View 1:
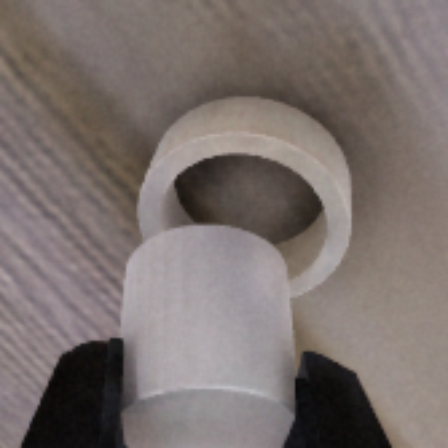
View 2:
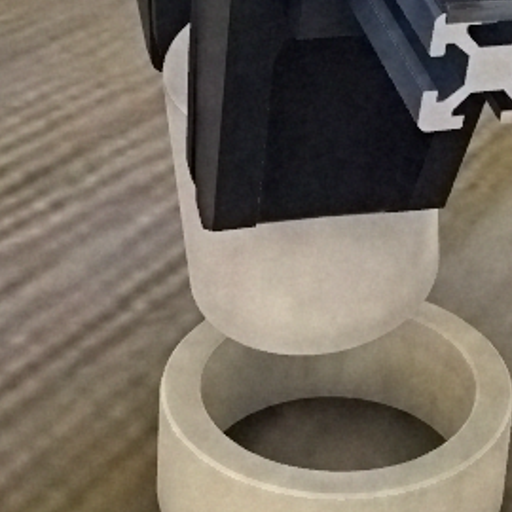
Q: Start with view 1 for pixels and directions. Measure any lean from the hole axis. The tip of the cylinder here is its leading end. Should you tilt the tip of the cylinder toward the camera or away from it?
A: away
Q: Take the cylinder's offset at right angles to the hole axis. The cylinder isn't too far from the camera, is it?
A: Yes, it is.
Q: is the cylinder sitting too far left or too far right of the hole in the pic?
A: too far left
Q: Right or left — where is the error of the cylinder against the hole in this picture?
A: Left
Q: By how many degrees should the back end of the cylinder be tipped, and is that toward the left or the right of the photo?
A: 10.1°, toward the left.
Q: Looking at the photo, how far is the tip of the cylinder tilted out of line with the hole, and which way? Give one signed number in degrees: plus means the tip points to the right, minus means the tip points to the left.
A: -10.1°
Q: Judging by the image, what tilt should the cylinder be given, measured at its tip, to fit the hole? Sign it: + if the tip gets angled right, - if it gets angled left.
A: 10.1°
